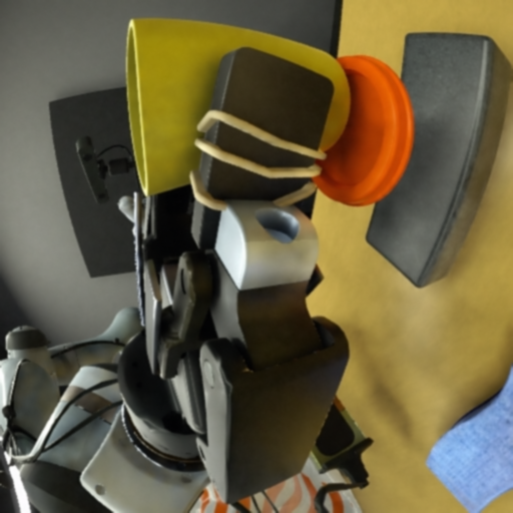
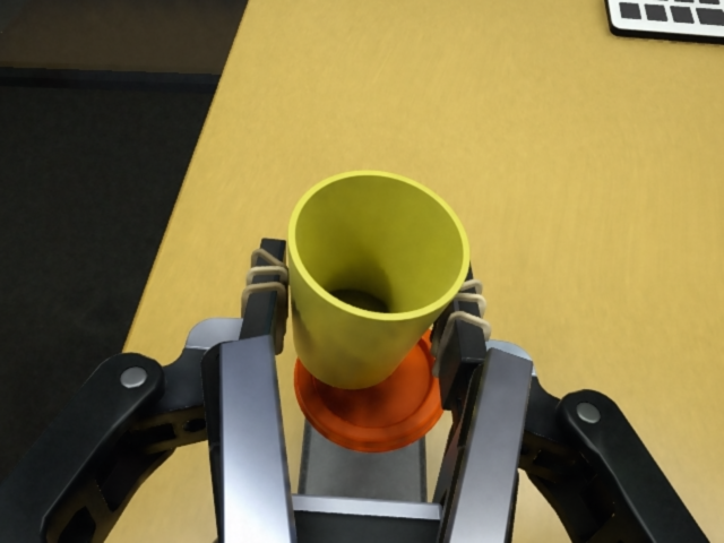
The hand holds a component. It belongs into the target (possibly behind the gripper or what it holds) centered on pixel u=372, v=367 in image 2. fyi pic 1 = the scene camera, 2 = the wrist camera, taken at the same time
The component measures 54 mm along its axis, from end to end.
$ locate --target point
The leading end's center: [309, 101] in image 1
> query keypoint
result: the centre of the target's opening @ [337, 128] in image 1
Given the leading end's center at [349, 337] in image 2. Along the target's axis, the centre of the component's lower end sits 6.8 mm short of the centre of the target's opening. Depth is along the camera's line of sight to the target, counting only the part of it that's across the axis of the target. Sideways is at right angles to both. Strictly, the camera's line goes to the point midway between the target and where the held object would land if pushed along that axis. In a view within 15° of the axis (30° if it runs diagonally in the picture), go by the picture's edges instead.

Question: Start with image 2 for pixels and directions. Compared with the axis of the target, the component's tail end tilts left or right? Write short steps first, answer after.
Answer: Leading end at [349, 337]
50 mm back along its center line: [378, 247]
If it were straight, that would be at [344, 238]
The difference has a component of 33.5 px right
At about 4.01 px/mm, that's 33.5 / 4.01 = 8.4 mm
Its tail end leans asin(8.4 / 50) = 10° that way, so its leading end points left
Final answer: Right
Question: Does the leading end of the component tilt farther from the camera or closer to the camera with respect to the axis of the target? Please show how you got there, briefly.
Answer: Leading end at [349, 337]
50 mm back along its center line: [378, 247]
If it were straight, that would be at [344, 238]
The difference has a component of 6.9 px closer to the camera
At about 3.12 px/mm, that's 6.9 / 3.12 = 2.2 mm
Its tail end leans asin(2.2 / 50) = 3° that way, so its leading end points farther from the camera
Final answer: Farther
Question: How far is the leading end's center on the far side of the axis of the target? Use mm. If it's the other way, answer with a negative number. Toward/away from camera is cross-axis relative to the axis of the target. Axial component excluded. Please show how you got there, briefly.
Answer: Image 2: leading end at [349, 337], target at [372, 367]
Image 1: leading end at [309, 101], target at [337, 128]
Let g be the gap along the axis, d the offset away from image 2's camera, and s the offset to the right in image 2
s ≈ -7.6 mm
In image 2 it looks 9.5 mm out along the axis: 0.44 g + 0.9 d + 0.04 s = 9.5
In image 1 it looks 9.8 mm out along the axis: 0.8 g - 0.03 d - 0.6 s = 9.8
Solving: g = 6.8 mm, d = 7.6 mm
Final answer: 7.6
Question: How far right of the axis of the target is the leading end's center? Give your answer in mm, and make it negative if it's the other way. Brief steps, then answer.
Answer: Leading end at [349, 337], target at [372, 367]
Gap along the axis ≈ 6.8 mm
Pushed straight in, it lands at [349, 347]
Its miss has a component of 23.1 px left
Scale that way ≈ 3.04 px/mm
Offset = 23.1 / 3.04 = 7.6 mm
Final answer: -7.6
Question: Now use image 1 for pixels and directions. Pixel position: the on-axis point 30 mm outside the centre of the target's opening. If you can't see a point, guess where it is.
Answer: [247, 121]
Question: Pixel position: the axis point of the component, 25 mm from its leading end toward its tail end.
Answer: [239, 98]
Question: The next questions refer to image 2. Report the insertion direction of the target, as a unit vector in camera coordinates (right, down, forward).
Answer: [0.00, 0.59, 0.81]
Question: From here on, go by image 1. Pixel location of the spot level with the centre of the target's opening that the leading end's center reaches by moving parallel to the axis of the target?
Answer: [326, 104]
